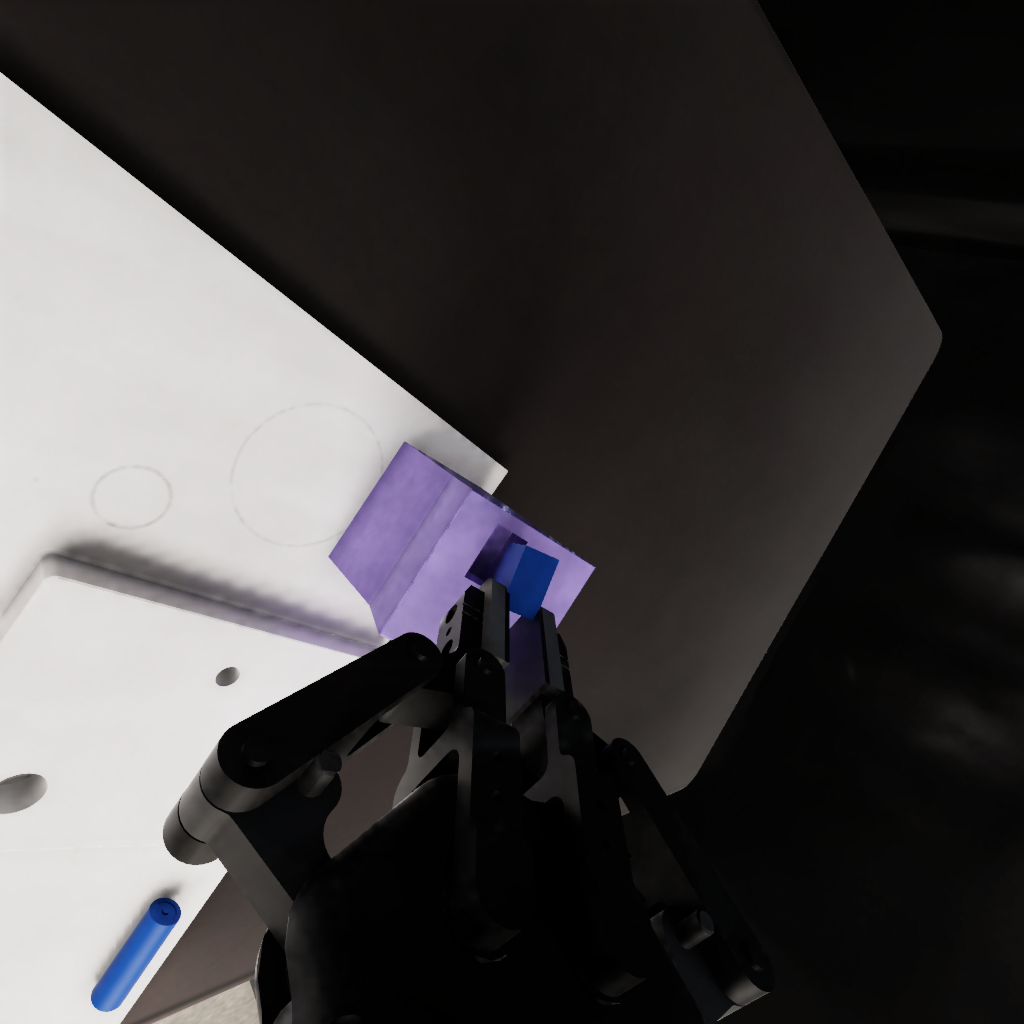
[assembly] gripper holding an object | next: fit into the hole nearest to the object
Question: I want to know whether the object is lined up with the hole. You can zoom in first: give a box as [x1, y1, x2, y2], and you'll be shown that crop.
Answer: [410, 480, 580, 650]
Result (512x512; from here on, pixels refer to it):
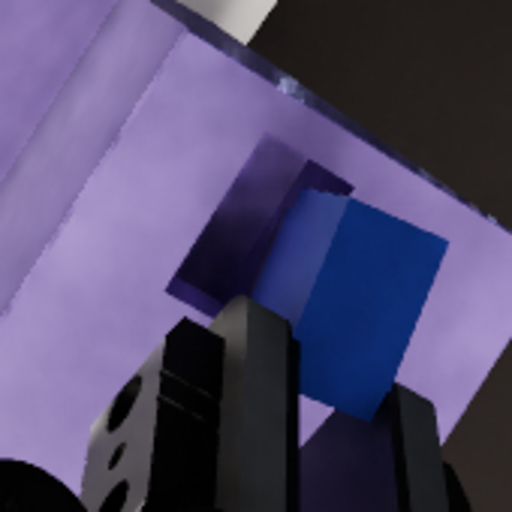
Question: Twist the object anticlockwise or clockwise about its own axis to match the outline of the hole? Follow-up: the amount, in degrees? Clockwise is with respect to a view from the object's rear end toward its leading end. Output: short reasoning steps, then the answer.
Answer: Across its leading end, its midline runs from [259, 348] to [313, 219]
Matched to the hole, that would run from [252, 345] to [320, 222]
So it's rolled about 7° anticlockwise
Final answer: clockwise, 7 deg
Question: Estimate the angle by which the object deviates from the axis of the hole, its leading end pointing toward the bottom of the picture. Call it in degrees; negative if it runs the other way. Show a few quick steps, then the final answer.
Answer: Leading end at [286, 283]
20 mm back along its center line: [344, 304]
If it were straight, that would be at [347, 342]
The difference has a component of 37.3 px toward the top of the picture
At about 8.71 px/mm, that's 37.3 / 8.71 = 4.3 mm
Its rear end leans asin(4.3 / 20) = 12° that way, so its leading end points toward the bottom of the picture
Final answer: 12
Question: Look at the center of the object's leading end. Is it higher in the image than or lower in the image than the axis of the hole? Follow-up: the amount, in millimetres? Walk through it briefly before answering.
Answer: Leading end at [286, 283], hole at [260, 238]
Gap along the axis ≈ 4.9 mm
Pushed straight in, it lands at [273, 270]
Its miss has a component of 33.4 px toward the bottom of the picture
Scale that way ≈ 7.89 px/mm
Offset = 33.4 / 7.89 = 4.2 mm
Final answer: lower, 4.2 mm
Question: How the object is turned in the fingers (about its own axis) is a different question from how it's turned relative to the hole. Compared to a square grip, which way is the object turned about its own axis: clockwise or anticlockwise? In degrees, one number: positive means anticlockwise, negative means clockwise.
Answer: 7
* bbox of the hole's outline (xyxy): [163, 131, 355, 342]
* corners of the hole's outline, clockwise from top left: [265, 131], [355, 186], [255, 342], [163, 291]
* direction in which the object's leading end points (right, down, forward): [-0.32, -0.01, 0.95]
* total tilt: 12 deg
